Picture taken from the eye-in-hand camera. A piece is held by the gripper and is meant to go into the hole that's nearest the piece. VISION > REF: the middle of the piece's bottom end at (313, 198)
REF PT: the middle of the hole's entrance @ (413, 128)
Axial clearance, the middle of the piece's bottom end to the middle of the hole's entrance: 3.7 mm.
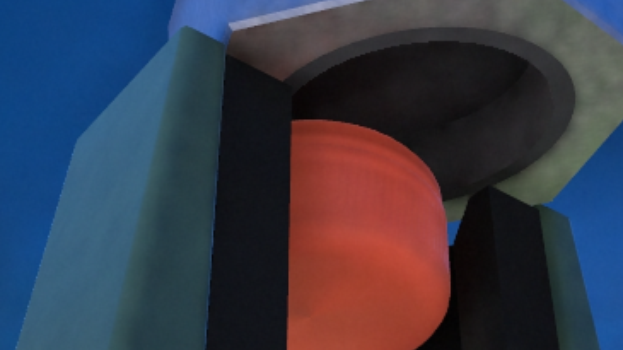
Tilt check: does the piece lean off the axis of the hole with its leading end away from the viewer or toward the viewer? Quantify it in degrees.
away, 8 deg
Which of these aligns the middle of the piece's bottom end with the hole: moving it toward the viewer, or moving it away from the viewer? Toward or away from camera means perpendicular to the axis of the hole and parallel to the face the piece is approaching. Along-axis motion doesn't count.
toward
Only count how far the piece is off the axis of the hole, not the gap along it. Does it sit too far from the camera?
Yes.
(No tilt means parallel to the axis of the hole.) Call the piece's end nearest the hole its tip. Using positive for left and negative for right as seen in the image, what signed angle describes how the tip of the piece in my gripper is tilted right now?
-6°
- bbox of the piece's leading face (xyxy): [187, 114, 440, 269]
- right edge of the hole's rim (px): (554, 108)
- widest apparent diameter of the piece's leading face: 254 px
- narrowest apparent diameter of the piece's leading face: 154 px
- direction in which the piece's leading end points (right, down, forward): [0.02, -0.77, 0.64]
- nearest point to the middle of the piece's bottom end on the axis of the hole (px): (418, 158)
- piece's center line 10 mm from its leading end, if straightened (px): (323, 281)
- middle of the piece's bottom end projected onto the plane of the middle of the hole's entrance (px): (310, 169)
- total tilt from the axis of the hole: 10 deg
